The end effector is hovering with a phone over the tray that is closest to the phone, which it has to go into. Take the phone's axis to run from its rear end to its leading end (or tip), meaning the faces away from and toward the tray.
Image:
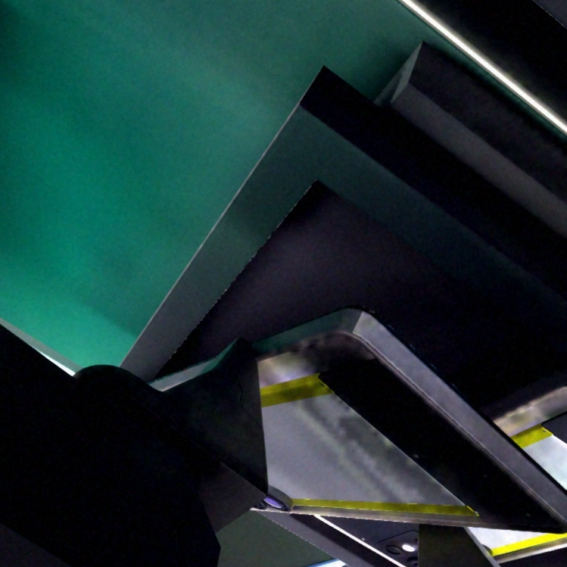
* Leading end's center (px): (275, 435)
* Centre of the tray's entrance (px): (290, 396)
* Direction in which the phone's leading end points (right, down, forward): [0.44, -0.71, 0.55]

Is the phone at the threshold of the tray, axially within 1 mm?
No
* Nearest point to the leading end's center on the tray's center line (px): (268, 455)
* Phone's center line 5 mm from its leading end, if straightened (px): (271, 447)
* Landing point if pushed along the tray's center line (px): (297, 375)

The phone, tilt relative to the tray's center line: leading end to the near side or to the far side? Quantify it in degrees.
Near side, 10°

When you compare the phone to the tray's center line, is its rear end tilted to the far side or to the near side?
Far side

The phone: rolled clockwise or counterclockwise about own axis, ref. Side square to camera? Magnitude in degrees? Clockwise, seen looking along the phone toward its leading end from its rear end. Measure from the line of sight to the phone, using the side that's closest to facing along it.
Clockwise, 26°

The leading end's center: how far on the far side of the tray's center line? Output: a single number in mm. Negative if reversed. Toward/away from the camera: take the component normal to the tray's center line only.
-14.6

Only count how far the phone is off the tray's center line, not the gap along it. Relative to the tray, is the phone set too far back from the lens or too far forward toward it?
Too far forward toward the lens, 14.6 mm.

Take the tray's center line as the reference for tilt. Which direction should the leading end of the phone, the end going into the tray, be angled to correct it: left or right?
left

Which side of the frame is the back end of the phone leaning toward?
Left

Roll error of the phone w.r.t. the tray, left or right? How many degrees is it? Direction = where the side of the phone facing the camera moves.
Right, 10°

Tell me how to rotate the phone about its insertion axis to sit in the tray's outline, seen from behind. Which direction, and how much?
Counterclockwise, 10 degrees
